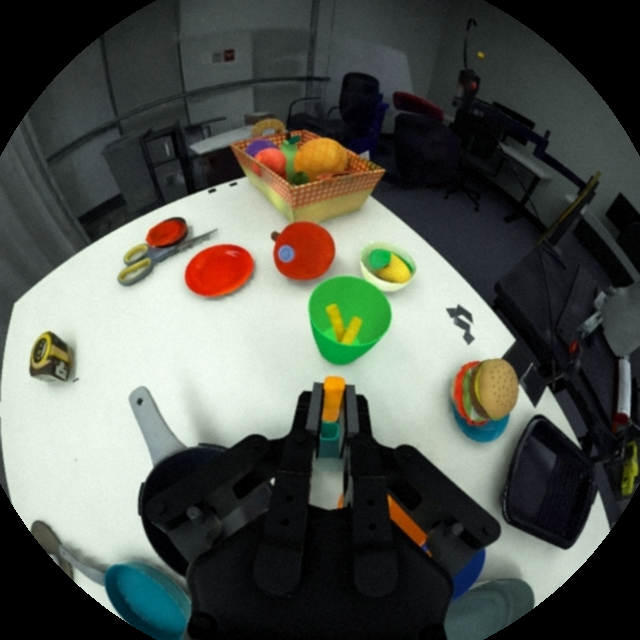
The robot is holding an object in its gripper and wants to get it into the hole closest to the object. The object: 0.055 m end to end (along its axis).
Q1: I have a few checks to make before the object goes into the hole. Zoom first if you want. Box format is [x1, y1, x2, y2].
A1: [280, 360, 380, 460]
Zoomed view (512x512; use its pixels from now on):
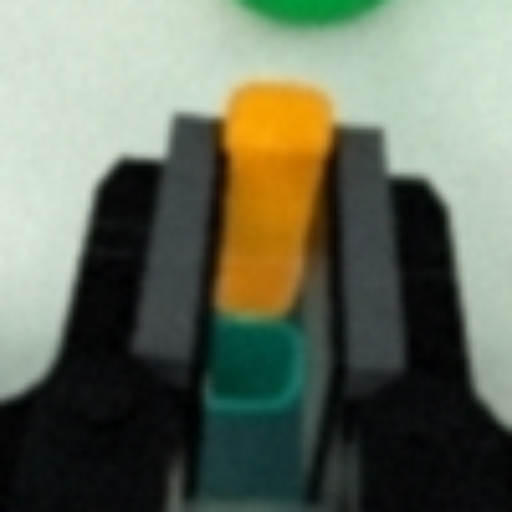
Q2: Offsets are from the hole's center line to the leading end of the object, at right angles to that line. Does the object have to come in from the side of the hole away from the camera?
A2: Yes
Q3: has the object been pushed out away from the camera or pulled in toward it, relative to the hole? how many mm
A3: pushed out away from the camera, 2.3 mm
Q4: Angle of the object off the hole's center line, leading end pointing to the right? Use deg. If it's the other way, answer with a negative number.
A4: -3
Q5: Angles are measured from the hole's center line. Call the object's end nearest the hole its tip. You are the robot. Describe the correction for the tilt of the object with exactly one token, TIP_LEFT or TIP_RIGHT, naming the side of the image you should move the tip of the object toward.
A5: TIP_RIGHT
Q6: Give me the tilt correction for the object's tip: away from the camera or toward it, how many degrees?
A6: Toward the camera, 9°
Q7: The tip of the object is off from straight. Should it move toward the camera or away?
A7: toward
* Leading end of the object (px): [253, 289]
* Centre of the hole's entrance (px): [241, 361]
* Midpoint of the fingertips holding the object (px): [268, 224]
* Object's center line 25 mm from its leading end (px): [264, 223]
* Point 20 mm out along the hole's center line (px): [239, 303]
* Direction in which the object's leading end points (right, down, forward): [-0.02, 0.66, 0.75]
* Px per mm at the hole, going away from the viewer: 5.8
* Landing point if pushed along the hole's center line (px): [254, 348]
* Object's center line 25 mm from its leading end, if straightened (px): [251, 196]
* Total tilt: 9 degrees
